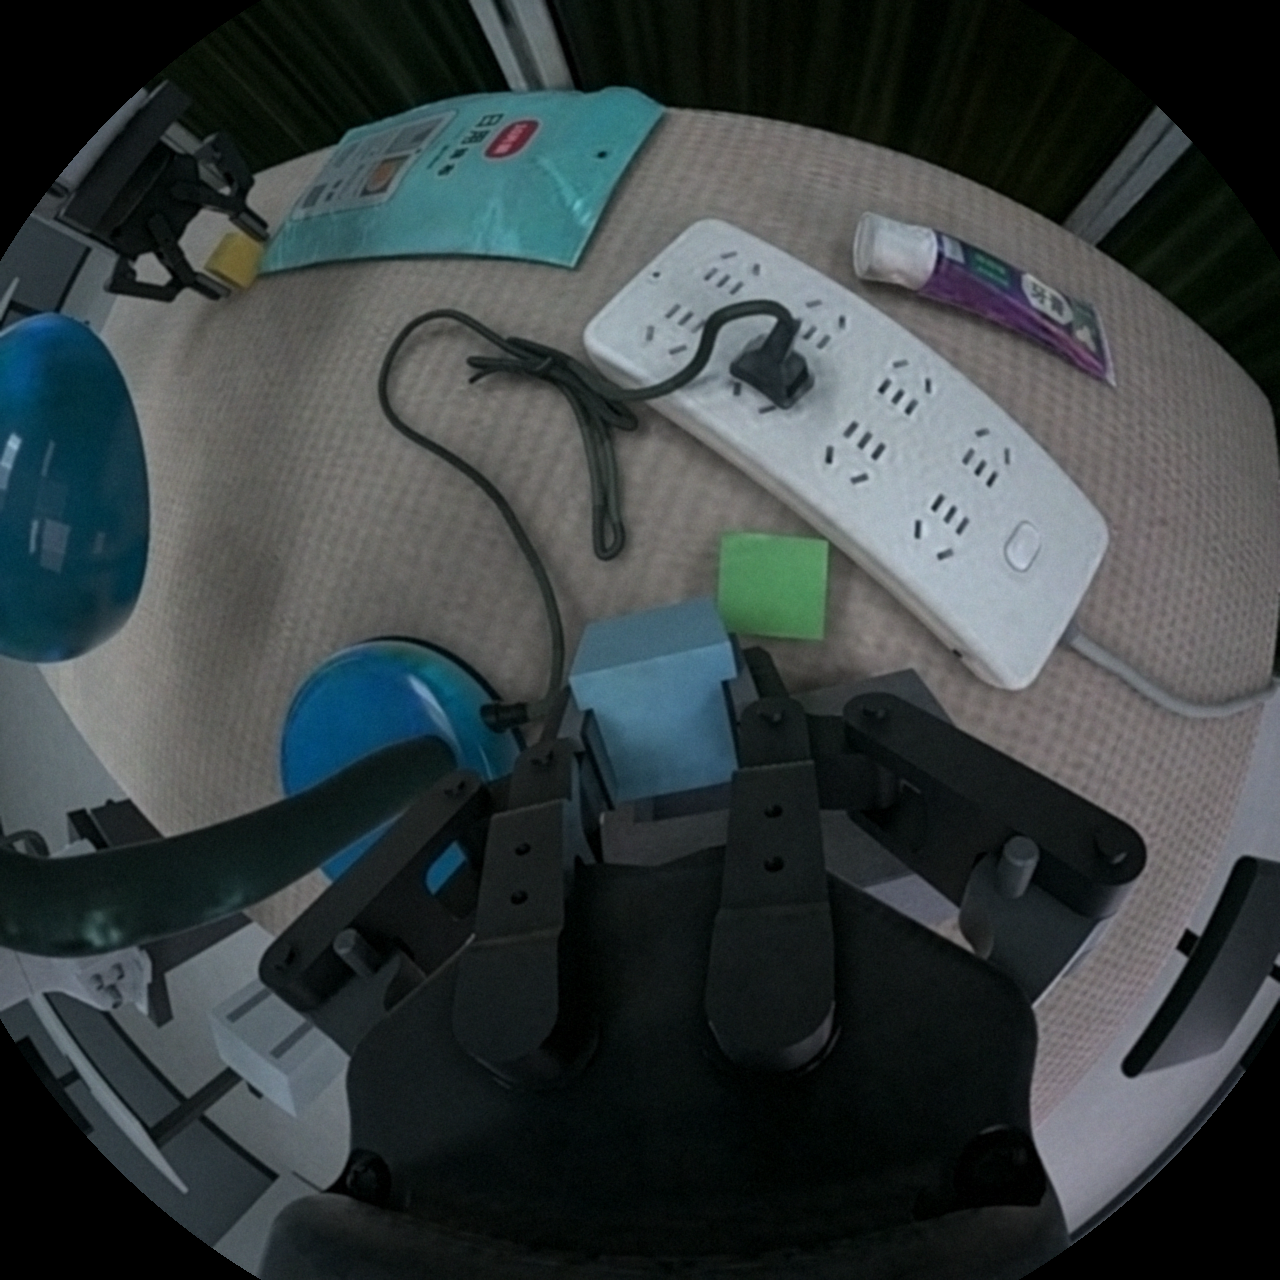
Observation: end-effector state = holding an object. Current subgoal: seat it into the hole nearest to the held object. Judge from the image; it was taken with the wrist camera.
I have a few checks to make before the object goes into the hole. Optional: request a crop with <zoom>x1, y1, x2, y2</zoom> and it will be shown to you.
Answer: <zoom>540, 620, 910, 990</zoom>
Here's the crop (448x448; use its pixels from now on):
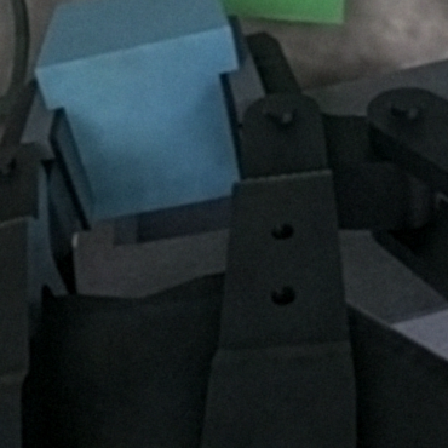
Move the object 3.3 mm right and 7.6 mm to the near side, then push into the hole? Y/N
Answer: No. That move goes the wrong way. Tilt the object's rear end 4° to the near side, pivoting on its leading end. Roll it 2° clockwise, as seen from its rear end. Move the object 3.3 mm right and 7.6 mm to the far side. Then slide it straight in.
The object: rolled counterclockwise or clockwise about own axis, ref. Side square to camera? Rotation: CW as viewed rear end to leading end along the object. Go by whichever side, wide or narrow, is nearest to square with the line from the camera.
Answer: clockwise
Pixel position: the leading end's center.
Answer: [169, 159]
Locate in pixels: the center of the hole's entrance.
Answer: [189, 181]
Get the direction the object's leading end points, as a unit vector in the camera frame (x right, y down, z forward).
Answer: [0.23, 0.90, 0.36]
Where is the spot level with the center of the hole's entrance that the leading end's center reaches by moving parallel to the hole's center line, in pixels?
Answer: [181, 205]
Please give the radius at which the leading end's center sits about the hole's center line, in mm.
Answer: 8.3 mm
